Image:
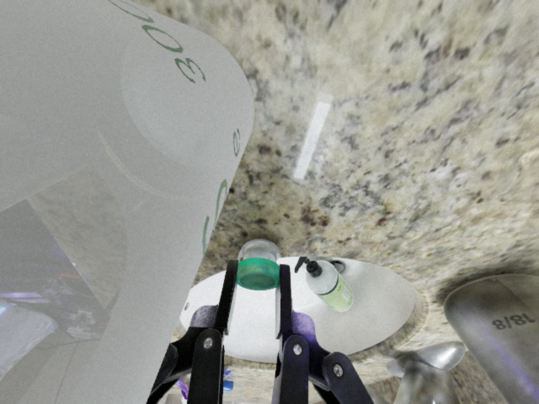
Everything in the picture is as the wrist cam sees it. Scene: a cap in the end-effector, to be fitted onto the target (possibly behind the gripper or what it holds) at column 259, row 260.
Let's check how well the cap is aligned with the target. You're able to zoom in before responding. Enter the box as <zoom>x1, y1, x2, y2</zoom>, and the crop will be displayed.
<zoom>200, 210, 300, 310</zoom>
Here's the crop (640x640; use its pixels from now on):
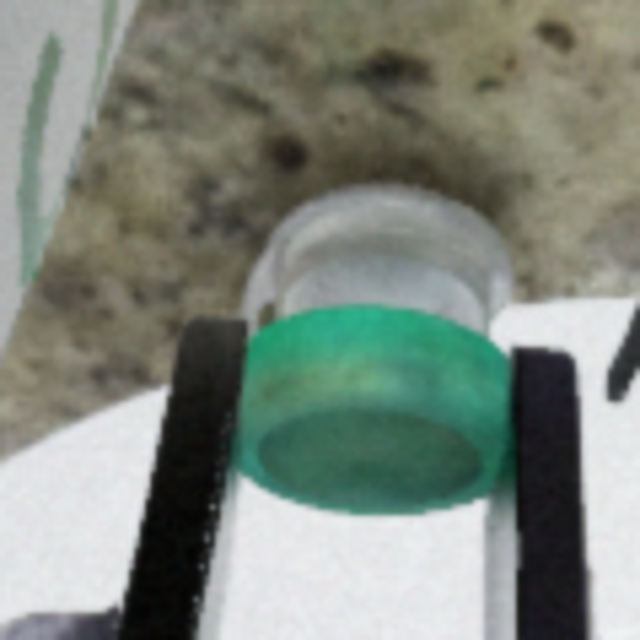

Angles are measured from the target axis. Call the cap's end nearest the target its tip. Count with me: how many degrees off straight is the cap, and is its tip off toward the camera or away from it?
7 degrees, toward the camera.

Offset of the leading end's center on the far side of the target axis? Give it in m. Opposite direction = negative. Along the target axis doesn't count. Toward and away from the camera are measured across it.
-0.0073

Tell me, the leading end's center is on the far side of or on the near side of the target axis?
near side

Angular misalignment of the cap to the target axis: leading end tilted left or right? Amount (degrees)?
1° left
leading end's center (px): (376, 377)
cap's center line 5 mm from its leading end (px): (373, 422)
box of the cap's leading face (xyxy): [237, 303, 517, 440]
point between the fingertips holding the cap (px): (376, 378)
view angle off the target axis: 54°
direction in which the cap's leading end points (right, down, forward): [0.03, -0.68, 0.73]
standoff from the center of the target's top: 0.0124 m
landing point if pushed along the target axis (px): (385, 283)
